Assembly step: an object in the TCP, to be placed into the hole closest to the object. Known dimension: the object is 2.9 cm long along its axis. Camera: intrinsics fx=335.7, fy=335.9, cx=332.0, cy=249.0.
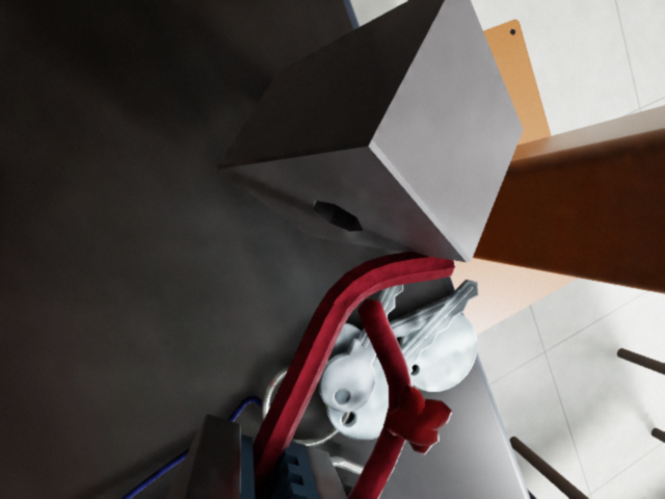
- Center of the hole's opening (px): (337, 217)
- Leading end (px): (342, 290)
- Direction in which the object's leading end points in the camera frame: [0.43, -0.89, 0.14]
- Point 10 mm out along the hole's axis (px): (312, 265)
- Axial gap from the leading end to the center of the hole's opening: 11.7 mm
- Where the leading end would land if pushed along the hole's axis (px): (370, 232)
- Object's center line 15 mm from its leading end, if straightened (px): (301, 374)
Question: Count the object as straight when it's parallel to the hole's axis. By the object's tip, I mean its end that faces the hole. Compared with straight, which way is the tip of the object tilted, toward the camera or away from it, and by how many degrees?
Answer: Toward the camera, 5°
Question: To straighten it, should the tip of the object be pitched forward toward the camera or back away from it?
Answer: The tip should be pitched back away from the camera.
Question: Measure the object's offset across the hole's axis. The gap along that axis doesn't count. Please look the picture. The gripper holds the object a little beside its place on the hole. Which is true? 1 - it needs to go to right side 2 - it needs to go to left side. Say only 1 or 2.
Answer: 2
